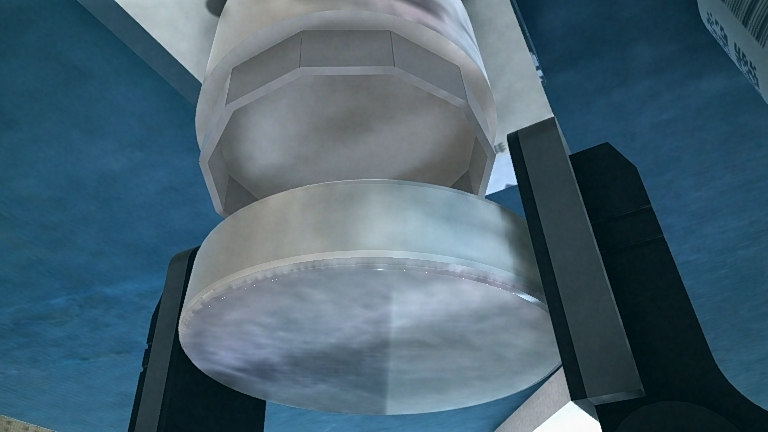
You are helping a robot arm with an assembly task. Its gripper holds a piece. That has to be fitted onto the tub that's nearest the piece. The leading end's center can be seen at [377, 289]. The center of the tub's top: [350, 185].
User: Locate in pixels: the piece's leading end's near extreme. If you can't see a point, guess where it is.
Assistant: [376, 173]
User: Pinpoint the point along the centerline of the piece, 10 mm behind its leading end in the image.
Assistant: [376, 346]
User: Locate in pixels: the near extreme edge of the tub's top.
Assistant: [342, 61]
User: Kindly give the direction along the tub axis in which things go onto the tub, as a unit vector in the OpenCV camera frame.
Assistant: [-0.06, -0.78, 0.63]
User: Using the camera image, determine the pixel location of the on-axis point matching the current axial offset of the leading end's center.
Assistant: [352, 271]
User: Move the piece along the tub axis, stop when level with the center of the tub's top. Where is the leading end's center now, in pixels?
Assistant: [372, 205]
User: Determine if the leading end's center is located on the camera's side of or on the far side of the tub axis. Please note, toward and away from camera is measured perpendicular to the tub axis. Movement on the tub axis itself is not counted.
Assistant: Far side
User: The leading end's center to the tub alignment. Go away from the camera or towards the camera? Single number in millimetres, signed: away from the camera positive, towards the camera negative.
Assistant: -5.6
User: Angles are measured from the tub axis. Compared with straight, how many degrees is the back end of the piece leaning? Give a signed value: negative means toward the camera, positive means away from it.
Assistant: +3°
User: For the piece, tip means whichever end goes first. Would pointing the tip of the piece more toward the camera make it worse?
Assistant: Yes
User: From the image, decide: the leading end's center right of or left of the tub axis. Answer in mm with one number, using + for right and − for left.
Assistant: 3.9
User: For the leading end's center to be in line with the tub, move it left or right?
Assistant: Left
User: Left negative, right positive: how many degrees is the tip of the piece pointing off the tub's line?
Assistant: 4°
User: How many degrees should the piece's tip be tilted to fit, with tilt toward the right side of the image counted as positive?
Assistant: -4°
